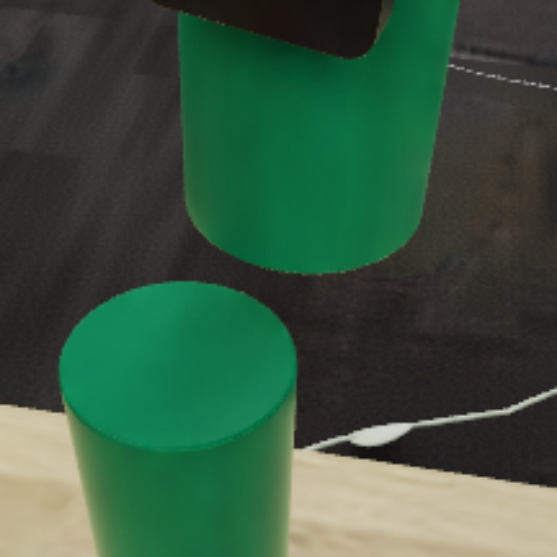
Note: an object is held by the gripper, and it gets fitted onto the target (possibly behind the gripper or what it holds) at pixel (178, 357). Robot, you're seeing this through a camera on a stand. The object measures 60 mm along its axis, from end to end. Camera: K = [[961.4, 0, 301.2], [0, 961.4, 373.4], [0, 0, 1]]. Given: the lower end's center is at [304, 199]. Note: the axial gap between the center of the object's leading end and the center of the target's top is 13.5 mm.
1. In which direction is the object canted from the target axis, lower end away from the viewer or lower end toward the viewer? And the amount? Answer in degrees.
Toward, 1°
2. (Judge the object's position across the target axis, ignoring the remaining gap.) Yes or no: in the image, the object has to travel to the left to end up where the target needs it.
Yes
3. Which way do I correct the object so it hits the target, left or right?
left
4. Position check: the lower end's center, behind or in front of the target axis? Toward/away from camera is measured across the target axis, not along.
Behind
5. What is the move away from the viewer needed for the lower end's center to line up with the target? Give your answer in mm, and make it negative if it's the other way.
-14
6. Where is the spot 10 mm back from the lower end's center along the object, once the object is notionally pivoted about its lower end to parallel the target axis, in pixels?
[306, 129]
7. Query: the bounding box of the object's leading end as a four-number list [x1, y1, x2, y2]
[185, 135, 421, 276]
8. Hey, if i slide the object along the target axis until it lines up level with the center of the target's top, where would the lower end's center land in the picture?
[300, 281]
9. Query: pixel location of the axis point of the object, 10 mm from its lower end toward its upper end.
[308, 129]
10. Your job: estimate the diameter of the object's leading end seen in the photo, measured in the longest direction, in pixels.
237 px
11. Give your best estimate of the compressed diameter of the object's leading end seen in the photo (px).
140 px
